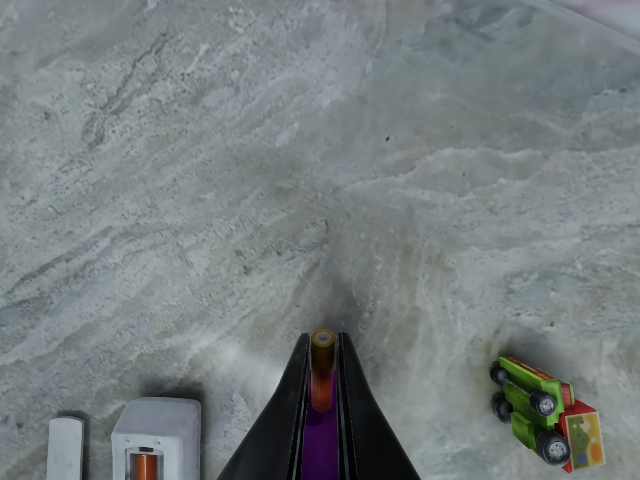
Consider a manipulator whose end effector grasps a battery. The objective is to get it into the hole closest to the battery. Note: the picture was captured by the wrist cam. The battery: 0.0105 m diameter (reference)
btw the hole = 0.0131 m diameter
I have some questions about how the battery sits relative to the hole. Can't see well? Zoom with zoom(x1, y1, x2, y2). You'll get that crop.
zoom(250, 330, 370, 450)
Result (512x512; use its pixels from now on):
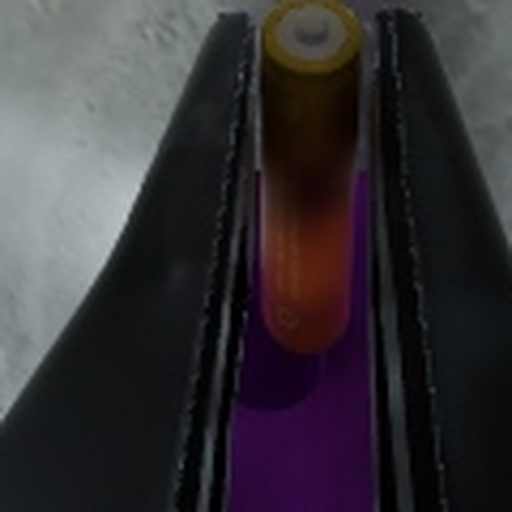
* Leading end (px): [305, 309]
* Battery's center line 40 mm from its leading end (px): [311, 52]
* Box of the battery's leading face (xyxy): [262, 264, 349, 358]
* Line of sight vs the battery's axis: 31°
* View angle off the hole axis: 36°
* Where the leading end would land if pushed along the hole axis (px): [305, 324]
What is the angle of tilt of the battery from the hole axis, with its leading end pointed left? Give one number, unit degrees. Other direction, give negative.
-1
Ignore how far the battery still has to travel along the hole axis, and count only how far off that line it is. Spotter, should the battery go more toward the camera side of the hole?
Yes
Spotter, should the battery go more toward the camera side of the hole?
Yes
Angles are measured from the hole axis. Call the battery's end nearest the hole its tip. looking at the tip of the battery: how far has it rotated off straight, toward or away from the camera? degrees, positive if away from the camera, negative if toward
+7°
